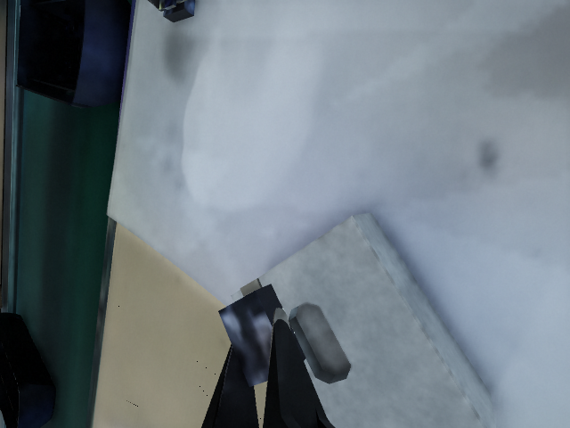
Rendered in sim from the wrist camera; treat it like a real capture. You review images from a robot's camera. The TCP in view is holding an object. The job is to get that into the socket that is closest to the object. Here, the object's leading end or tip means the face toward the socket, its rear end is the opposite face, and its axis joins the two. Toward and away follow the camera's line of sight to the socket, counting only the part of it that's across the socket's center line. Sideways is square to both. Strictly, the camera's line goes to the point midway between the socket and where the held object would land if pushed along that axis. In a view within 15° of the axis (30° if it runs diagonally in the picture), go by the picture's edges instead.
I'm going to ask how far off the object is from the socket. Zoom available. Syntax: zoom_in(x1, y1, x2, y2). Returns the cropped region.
zoom_in(160, 148, 440, 428)
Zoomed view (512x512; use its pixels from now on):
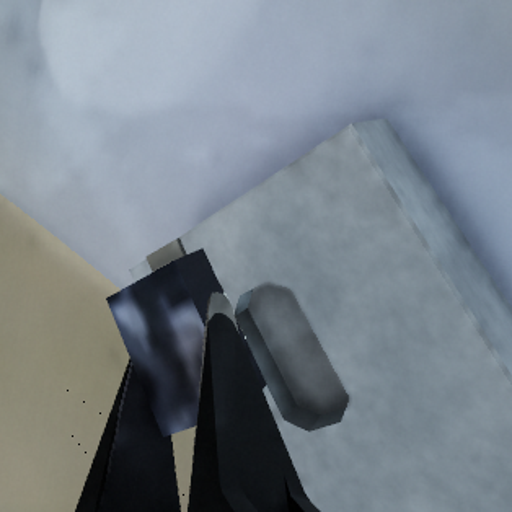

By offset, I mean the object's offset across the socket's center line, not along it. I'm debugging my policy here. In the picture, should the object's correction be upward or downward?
Downward

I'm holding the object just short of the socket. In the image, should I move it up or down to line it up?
down

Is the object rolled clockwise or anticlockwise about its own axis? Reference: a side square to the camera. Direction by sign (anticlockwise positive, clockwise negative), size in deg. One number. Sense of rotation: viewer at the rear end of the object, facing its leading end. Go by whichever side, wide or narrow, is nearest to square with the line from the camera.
-7.3

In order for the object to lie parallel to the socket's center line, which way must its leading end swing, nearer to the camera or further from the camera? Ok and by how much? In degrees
nearer, 3.1°

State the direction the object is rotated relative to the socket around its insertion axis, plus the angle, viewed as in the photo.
clockwise, 2.1°

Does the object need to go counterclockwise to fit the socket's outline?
Yes

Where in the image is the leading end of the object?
(207, 323)

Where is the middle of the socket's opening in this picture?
(287, 355)

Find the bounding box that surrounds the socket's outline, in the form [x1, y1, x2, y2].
[235, 283, 346, 430]

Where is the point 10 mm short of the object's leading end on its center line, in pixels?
(176, 344)

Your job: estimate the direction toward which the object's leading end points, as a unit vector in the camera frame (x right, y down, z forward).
[0.51, -0.02, 0.86]

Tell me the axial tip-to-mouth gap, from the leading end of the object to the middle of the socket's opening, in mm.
30.8 mm

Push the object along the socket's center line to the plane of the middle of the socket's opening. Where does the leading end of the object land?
(279, 275)
